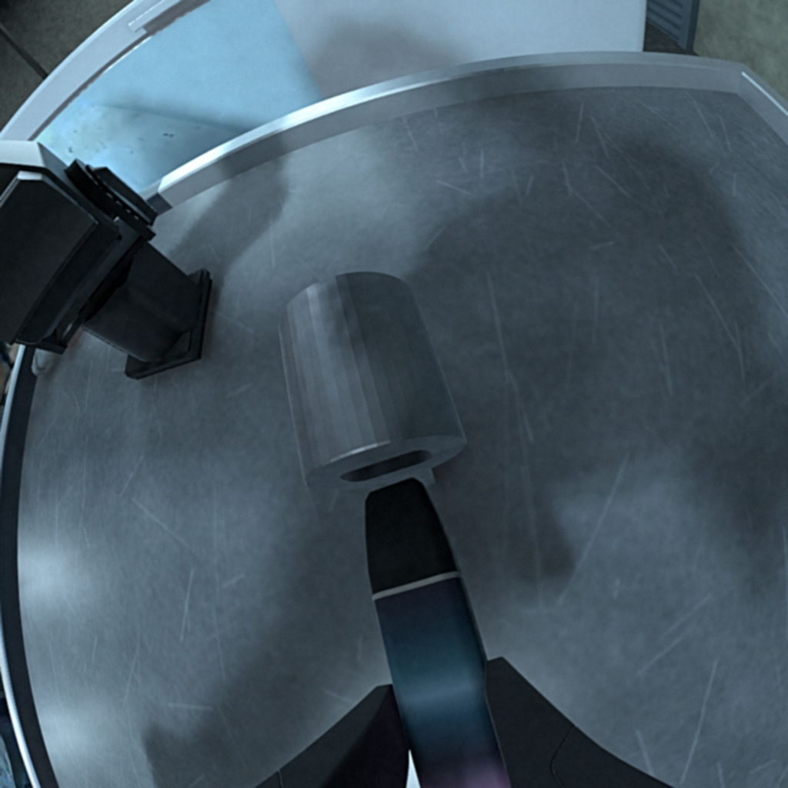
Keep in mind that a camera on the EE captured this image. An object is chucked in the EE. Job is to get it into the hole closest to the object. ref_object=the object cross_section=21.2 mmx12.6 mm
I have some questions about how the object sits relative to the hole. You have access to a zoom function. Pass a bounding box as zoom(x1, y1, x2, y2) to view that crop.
zoom(210, 378, 620, 788)
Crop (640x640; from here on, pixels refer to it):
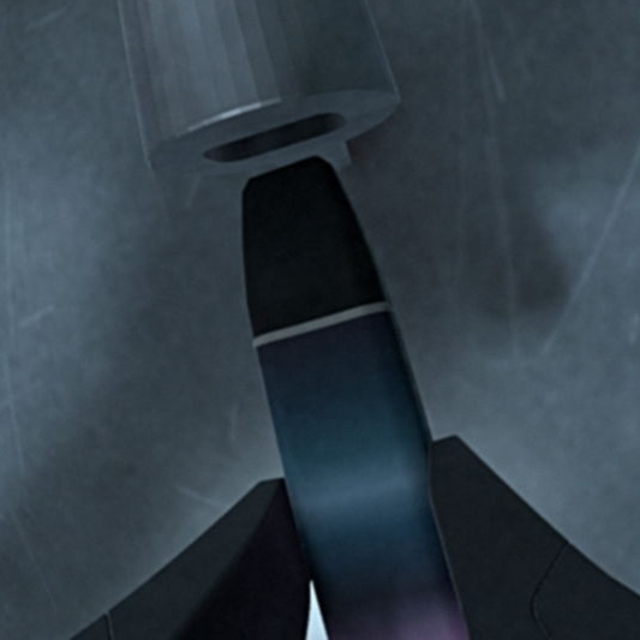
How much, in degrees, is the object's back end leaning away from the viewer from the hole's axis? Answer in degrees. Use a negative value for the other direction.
-14
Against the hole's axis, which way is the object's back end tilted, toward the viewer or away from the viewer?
Toward
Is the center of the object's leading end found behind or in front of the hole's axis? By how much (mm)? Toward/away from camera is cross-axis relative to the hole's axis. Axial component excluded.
In front, 3.6 mm
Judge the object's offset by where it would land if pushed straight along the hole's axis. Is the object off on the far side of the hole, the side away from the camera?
No
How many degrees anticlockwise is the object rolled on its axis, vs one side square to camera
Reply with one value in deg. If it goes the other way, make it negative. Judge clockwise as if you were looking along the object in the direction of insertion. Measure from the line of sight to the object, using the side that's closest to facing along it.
+14
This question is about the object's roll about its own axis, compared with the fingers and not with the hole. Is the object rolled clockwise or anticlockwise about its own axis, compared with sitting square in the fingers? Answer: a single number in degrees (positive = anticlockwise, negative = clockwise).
+1
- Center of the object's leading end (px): [285, 171]
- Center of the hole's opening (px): [276, 139]
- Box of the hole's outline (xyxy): [202, 112, 347, 162]
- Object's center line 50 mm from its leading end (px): [362, 471]
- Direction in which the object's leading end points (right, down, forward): [-0.22, -0.77, 0.60]
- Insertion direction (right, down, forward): [-0.25, -0.89, 0.39]
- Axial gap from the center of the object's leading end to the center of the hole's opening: 6.5 mm
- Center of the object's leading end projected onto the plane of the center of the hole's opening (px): [275, 134]
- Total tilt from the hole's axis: 14°
